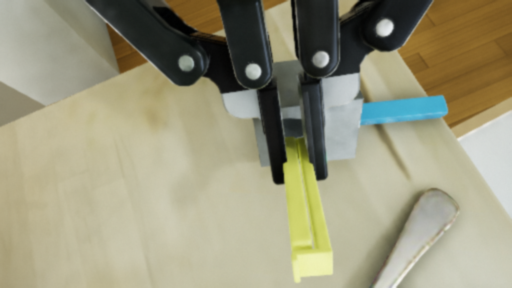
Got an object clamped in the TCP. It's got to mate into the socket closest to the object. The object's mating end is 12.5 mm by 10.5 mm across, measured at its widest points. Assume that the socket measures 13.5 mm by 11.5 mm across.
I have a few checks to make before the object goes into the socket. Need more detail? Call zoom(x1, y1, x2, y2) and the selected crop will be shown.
zoom(190, 40, 410, 260)
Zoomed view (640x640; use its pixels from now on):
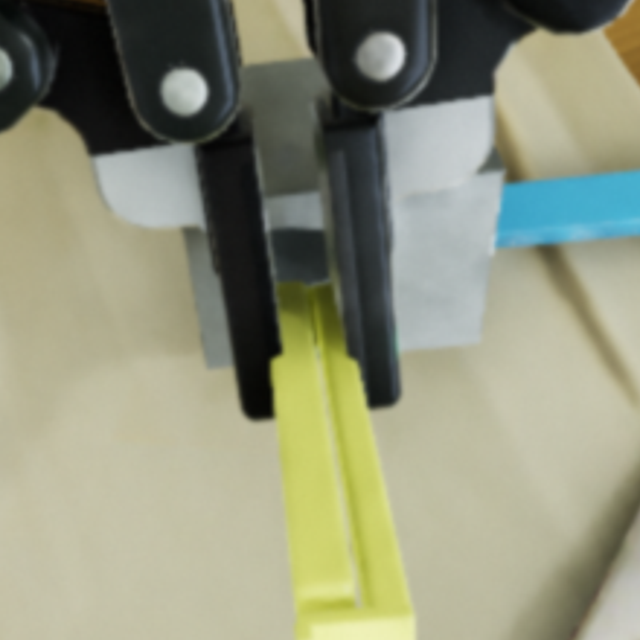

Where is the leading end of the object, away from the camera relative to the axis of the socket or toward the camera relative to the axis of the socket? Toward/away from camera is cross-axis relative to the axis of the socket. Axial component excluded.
toward

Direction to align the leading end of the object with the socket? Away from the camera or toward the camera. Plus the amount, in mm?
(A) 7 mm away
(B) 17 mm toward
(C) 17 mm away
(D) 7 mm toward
A

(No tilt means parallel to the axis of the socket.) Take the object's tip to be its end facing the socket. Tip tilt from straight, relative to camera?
8° away from the camera.

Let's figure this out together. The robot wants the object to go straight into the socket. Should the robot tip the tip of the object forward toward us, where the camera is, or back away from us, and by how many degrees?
Forward toward us, 8 degrees.

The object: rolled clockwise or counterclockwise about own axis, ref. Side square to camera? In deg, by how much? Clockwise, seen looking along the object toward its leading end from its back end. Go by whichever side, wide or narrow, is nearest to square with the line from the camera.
3° clockwise

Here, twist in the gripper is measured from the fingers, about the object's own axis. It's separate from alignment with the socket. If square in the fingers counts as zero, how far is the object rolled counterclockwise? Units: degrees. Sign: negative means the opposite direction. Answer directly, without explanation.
-1
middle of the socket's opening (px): x=294, y=258
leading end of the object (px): x=303, y=309
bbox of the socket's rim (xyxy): [256, 227, 329, 291]
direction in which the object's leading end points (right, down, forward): [0.01, -0.58, 0.81]
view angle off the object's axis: 36°
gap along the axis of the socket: 19 mm
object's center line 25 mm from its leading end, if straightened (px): x=325, y=451
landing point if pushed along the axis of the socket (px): x=291, y=225
